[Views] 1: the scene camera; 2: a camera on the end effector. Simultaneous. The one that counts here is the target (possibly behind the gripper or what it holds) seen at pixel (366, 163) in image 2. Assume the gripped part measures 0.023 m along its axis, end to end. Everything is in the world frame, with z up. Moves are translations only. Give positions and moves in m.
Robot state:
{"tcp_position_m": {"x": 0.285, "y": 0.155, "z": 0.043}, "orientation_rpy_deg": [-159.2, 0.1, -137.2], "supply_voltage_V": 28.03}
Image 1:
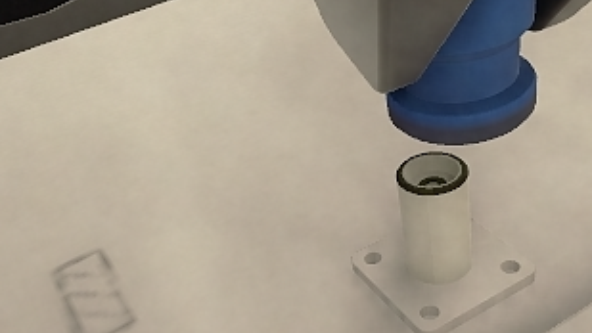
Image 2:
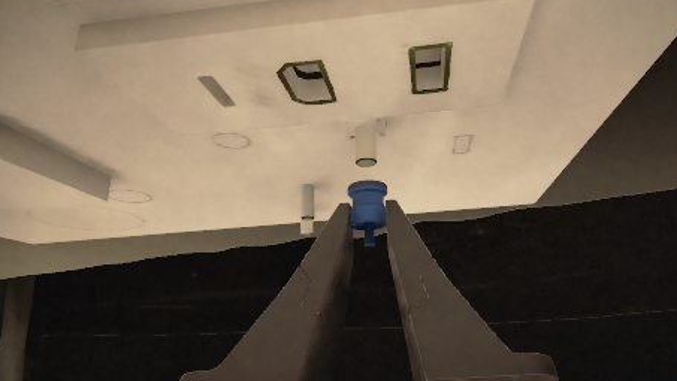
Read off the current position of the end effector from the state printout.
{"x": 0.285, "y": 0.155, "z": 0.043}
